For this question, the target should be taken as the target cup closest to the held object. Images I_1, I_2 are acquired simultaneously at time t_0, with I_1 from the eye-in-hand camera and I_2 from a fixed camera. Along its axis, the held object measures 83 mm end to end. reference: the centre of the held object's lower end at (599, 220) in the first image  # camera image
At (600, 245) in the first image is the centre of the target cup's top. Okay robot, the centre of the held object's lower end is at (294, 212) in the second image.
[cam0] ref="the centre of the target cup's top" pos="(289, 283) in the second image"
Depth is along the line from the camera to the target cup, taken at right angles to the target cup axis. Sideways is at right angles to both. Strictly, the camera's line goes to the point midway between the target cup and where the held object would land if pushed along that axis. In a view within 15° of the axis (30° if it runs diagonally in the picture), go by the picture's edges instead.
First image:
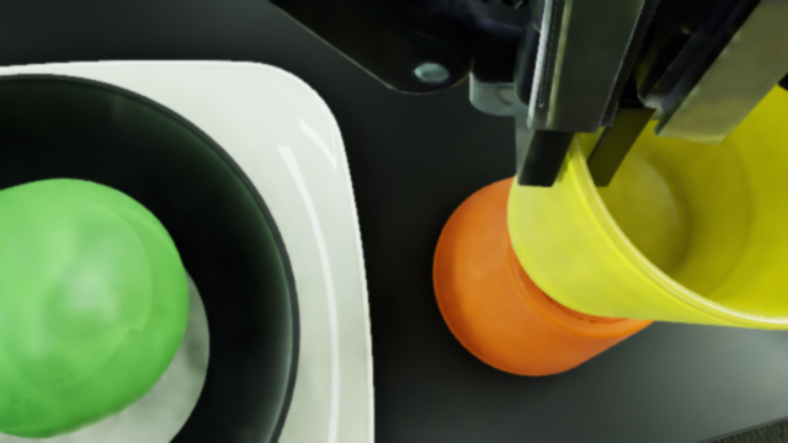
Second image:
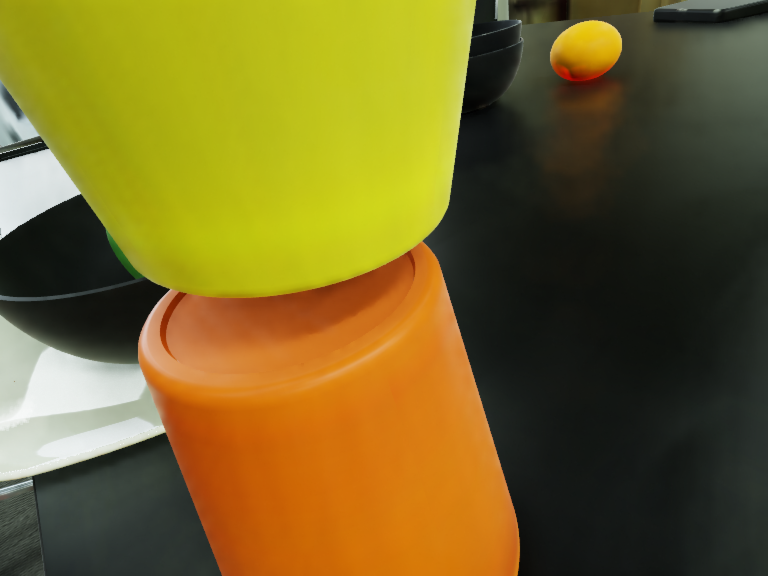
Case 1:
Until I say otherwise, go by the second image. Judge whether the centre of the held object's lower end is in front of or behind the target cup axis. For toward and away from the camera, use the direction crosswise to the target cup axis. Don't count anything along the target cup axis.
behind
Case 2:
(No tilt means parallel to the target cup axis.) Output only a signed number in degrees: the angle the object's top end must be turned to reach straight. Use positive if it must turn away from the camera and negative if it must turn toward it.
3
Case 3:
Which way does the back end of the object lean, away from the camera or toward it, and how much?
Toward the camera, 3 degrees.
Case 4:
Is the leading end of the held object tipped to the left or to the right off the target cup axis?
left
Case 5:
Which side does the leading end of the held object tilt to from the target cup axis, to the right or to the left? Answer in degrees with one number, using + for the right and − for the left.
-4
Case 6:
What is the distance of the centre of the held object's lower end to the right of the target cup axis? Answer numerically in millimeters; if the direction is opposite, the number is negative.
4.7
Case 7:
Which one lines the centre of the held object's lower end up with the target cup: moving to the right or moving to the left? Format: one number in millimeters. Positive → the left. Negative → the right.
4.7
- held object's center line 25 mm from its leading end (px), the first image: (636, 198)
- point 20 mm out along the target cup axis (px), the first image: (623, 234)
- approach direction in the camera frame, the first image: [-0.08, 0.17, 0.98]
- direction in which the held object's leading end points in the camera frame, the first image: [-0.14, 0.22, 0.96]
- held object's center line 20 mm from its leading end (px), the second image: (267, 94)
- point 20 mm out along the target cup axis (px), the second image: (253, 178)
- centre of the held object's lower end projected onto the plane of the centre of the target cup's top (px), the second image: (310, 265)
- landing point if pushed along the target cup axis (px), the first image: (587, 227)
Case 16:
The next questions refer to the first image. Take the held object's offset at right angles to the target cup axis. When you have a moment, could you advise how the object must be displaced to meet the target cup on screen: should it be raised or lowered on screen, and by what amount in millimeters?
Lowered, 6.4 mm
